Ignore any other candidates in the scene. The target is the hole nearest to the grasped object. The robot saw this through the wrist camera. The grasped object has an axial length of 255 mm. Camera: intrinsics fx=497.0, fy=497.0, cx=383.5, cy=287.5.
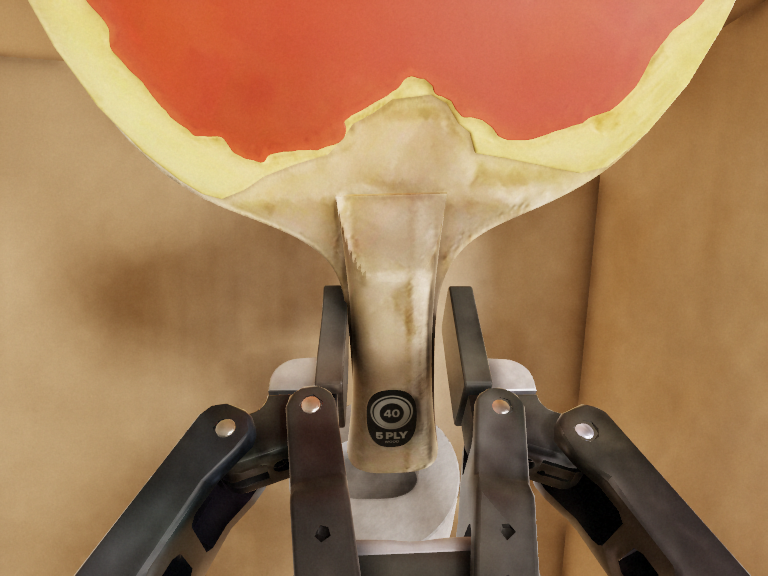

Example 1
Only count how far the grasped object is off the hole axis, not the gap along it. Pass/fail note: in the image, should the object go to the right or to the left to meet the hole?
To the left

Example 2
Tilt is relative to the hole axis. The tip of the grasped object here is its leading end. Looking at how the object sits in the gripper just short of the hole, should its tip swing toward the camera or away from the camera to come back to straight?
Its tip should swing 5° away from the camera.
